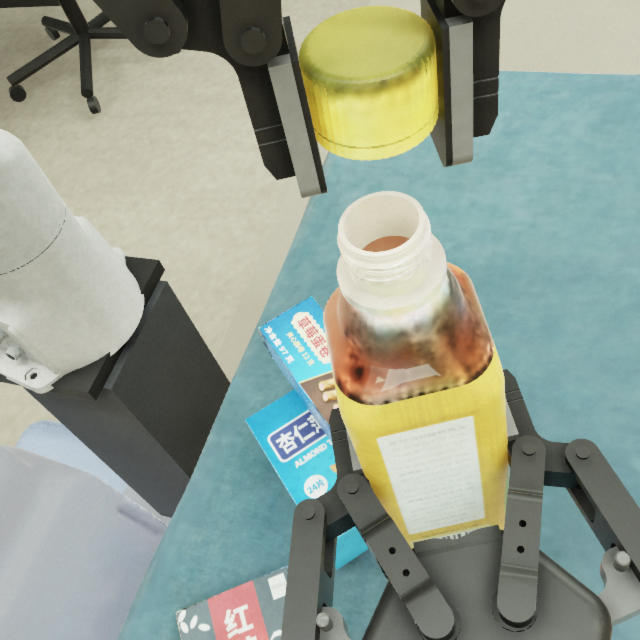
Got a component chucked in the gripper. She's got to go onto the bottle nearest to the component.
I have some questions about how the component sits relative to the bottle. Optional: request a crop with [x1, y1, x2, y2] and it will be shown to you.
[220, 0, 540, 320]
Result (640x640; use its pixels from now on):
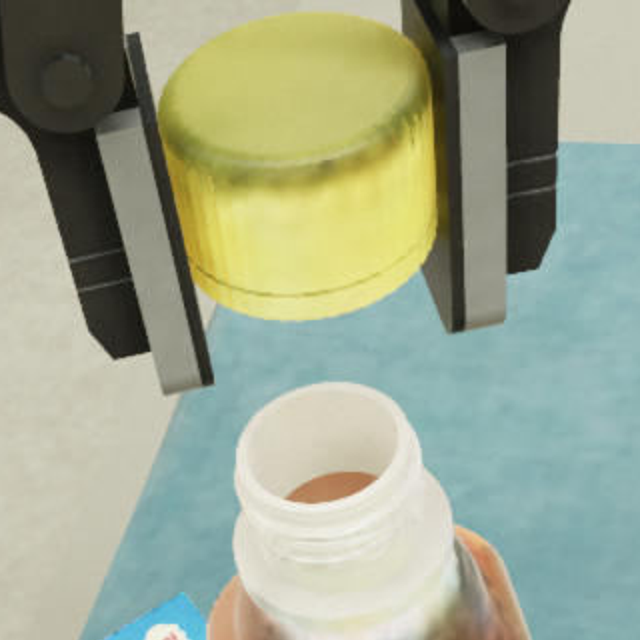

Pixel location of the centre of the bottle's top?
(322,445)

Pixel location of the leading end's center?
(309,237)

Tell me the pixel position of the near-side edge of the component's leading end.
(327,321)

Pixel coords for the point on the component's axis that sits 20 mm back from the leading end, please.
(291,92)

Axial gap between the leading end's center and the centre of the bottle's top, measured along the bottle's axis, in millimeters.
35.2 mm

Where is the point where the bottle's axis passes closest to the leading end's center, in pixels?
(279,248)

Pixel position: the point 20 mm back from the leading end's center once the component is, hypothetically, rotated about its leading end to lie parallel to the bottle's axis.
(280,94)

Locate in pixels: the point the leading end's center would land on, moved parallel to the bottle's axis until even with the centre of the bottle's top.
(347,436)

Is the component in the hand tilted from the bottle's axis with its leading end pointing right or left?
left

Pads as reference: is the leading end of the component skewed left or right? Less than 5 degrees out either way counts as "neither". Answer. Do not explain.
neither
